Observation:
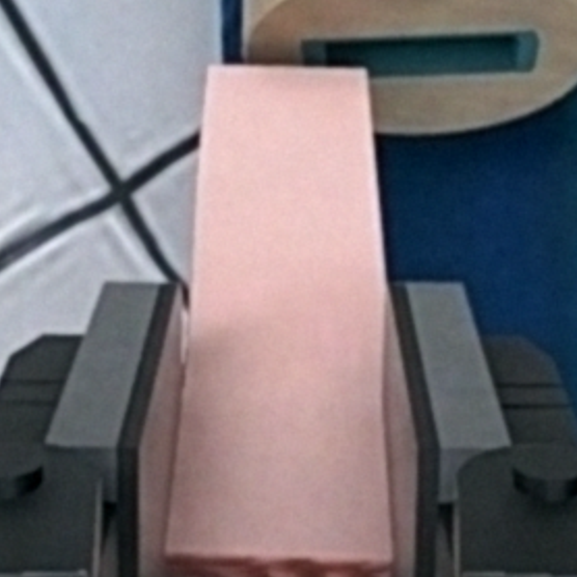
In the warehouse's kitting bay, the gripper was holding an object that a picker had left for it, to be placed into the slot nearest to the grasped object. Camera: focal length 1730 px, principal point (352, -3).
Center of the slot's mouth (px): (420, 56)
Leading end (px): (287, 78)
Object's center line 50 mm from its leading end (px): (283, 379)
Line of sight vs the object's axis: 35 degrees
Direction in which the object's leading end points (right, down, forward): [-0.02, -0.53, 0.85]
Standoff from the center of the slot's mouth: 3.3 mm
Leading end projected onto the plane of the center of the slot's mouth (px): (288, 54)
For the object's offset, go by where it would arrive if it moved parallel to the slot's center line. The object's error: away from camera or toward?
Toward the camera.
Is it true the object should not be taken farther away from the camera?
No
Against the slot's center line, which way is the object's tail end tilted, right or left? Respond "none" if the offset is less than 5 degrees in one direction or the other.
none
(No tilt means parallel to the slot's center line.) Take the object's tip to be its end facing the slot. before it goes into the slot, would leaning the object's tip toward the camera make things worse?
no
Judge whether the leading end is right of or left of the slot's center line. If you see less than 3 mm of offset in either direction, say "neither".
Left
